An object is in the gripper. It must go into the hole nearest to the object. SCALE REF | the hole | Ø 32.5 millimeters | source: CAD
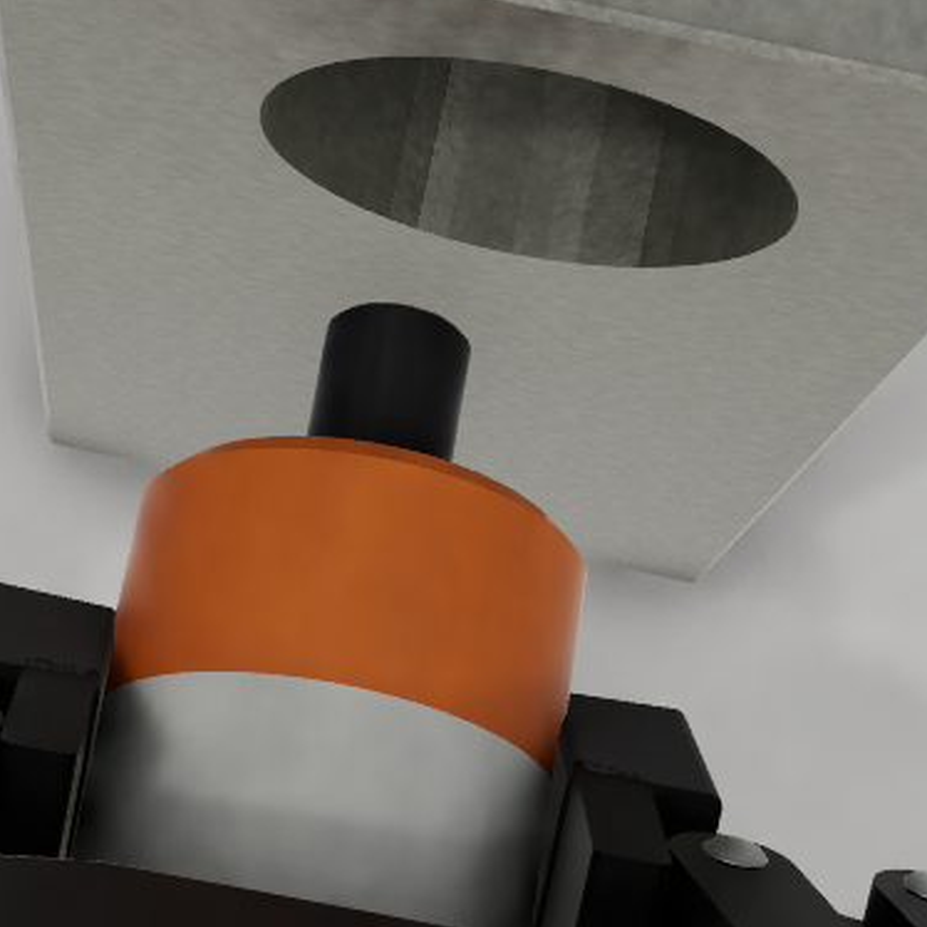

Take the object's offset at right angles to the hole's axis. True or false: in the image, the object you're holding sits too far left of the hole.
True
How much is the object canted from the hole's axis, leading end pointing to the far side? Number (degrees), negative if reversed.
10
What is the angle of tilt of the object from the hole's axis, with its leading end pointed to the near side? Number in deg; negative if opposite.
-10
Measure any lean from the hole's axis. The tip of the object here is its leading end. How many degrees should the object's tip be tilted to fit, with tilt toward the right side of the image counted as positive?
2°
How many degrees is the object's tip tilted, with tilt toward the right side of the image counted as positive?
-2°
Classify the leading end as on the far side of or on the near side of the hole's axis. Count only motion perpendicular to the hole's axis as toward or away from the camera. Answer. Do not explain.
far side
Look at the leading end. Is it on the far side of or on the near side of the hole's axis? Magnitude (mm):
far side, 8.0 mm
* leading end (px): (400, 332)
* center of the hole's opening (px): (525, 169)
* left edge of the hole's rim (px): (259, 115)
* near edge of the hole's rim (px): (550, 70)
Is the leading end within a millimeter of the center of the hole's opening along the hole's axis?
no
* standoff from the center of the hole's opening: 9.2 mm
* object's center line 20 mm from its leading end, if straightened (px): (334, 645)
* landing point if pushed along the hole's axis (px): (429, 194)
